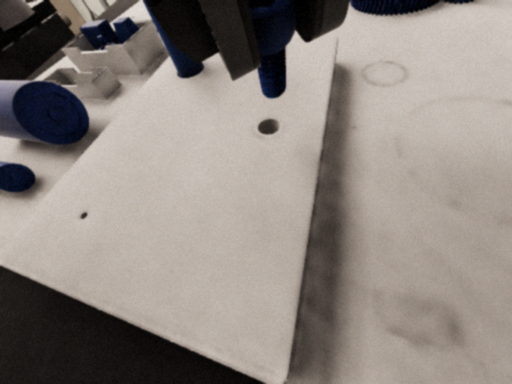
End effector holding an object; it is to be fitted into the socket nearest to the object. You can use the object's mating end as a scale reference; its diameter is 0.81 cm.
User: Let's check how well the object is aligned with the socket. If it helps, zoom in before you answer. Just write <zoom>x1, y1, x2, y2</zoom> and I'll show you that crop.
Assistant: <zoom>160, 0, 390, 230</zoom>
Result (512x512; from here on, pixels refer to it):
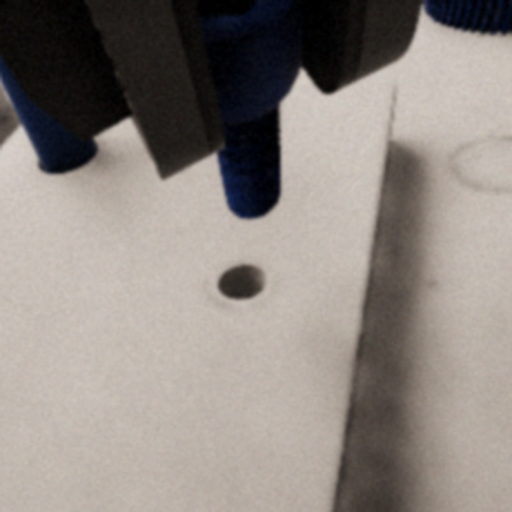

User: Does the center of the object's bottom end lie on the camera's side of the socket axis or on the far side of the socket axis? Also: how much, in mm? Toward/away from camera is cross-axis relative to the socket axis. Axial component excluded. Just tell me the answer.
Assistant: Camera's side, 1 mm

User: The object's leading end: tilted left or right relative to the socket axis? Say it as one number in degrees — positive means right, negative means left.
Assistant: 2

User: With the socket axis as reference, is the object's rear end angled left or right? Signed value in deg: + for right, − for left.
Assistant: -2

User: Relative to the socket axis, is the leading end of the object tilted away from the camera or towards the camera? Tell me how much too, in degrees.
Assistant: Away, 23 degrees

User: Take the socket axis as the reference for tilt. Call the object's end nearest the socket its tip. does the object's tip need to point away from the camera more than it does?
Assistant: no

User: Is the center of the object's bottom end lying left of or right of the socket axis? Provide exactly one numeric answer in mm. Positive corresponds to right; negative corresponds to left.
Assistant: 3

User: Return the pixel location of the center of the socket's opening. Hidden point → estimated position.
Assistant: (242, 281)

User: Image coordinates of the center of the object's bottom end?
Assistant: (253, 195)

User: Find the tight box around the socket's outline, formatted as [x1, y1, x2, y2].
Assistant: [218, 264, 266, 299]

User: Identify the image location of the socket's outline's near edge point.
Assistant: (244, 298)

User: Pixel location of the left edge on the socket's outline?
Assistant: (218, 285)

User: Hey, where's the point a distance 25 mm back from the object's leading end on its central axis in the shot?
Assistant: (233, 18)

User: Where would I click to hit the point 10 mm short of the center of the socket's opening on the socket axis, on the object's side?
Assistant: (236, 233)

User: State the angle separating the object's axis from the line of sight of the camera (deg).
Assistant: 36 degrees

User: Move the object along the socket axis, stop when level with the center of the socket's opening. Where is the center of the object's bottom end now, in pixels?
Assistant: (260, 282)
